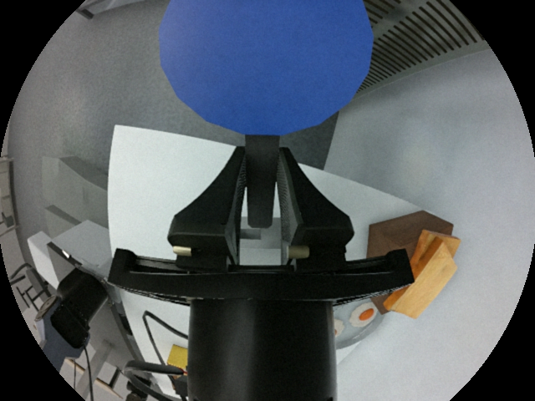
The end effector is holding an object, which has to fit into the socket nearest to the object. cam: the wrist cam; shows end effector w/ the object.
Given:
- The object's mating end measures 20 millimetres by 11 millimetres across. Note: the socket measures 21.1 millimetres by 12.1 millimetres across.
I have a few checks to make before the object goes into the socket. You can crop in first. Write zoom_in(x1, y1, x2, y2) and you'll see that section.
zoom_in(220, 160, 330, 270)
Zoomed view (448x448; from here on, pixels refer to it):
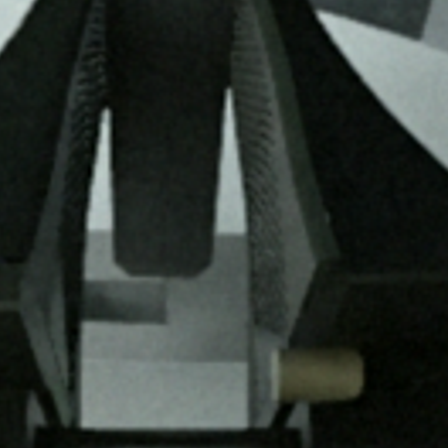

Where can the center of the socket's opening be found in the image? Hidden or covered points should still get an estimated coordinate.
(124, 301)

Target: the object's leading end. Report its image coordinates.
(162, 269)

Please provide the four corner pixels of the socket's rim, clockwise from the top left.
(80, 278), (170, 281), (170, 324), (76, 322)

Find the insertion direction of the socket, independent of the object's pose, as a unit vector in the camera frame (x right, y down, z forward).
[-0.06, 0.71, 0.70]

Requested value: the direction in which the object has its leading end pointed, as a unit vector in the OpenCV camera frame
[-0.04, 0.75, 0.66]

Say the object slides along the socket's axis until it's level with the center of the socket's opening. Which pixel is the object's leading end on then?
(160, 309)

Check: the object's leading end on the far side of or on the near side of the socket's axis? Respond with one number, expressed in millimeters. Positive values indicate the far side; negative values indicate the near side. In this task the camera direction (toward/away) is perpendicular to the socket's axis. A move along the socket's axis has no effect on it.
-2

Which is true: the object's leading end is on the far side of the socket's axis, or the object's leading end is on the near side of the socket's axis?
Near side

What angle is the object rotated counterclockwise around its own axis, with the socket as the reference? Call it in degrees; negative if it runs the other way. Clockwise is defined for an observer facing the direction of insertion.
0

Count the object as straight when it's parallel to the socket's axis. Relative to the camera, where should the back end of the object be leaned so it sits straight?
Toward the camera

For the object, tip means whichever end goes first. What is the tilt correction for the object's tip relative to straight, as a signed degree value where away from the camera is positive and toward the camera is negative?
+4°
